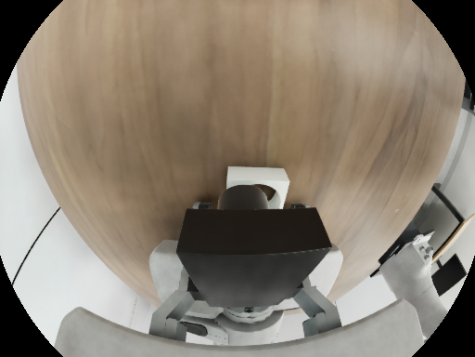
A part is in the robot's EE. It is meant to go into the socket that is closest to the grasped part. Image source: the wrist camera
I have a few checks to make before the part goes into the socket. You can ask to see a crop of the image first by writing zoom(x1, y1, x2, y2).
zoom(120, 107, 370, 357)
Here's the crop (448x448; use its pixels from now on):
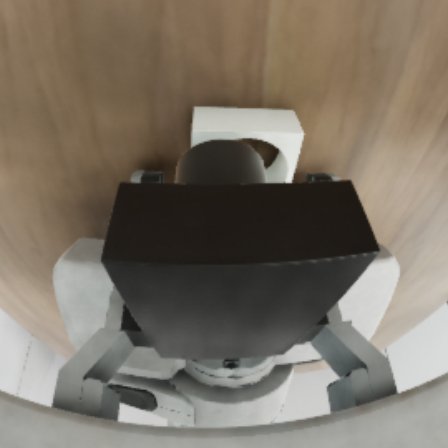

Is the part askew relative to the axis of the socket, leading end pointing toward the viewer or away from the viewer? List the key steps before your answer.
If it were straight, the part would be seen about 42° from end-on
It's seen about 45° from end-on
Its tail end leans 45 - 42 = 3° away from the viewer, so its leading end points toward the viewer
Final answer: Toward

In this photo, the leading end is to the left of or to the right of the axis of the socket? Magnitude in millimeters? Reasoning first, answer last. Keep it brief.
Leading end at (220, 172), socket at (243, 174)
Gap along the axis ≈ 9.6 mm
Pushed straight in, it lands at (219, 157)
Its miss has a component of 22.5 px to the left
Scale that way ≈ 2.25 px/mm
Offset = 22.5 / 2.25 = 10.0 mm
Final answer: 10.0 mm left

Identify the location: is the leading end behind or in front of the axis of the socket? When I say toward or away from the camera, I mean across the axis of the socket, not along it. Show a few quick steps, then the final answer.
Leading end at (220, 172), socket at (243, 174)
Gap along the axis ≈ 9.6 mm
Pushed straight in, it lands at (219, 157)
Its miss has a component of 19.4 px toward the viewer
Scale that way ≈ 1.69 px/mm
Offset = 19.4 / 1.69 = 11.5 mm
Final answer: In front

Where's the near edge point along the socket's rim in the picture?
(241, 138)

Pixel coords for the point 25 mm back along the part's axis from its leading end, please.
(222, 222)

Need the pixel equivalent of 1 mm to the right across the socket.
2.2

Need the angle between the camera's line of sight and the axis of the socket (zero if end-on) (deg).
43

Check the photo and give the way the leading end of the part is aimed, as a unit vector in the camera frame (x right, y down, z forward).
[-0.01, -0.60, 0.80]

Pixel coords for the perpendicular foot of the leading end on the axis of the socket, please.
(245, 190)

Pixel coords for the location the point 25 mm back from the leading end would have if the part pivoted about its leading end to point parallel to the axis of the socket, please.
(222, 220)
